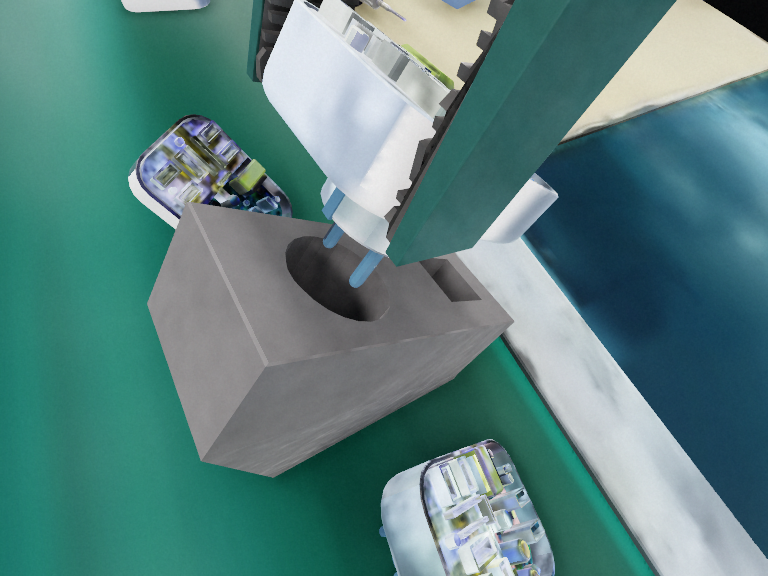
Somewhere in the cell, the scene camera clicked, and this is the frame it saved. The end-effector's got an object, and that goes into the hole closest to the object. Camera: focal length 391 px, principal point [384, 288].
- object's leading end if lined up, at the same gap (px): [342, 273]
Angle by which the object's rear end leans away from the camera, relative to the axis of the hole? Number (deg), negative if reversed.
0
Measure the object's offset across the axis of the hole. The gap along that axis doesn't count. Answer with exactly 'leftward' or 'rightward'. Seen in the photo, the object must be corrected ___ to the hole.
rightward
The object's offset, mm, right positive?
-2.6 mm
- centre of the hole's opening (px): [340, 276]
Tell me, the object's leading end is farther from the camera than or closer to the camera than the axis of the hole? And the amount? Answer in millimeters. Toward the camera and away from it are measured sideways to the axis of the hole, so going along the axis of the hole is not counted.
3.5 mm farther
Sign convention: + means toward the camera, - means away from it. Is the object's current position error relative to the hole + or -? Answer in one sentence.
The error is -.
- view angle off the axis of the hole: 59°
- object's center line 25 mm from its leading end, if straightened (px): [378, 207]
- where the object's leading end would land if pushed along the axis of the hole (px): [337, 267]
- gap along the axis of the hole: 1.1 mm
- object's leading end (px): [339, 265]
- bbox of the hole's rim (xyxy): [285, 236, 390, 321]
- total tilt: 0°
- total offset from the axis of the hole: 4.4 mm
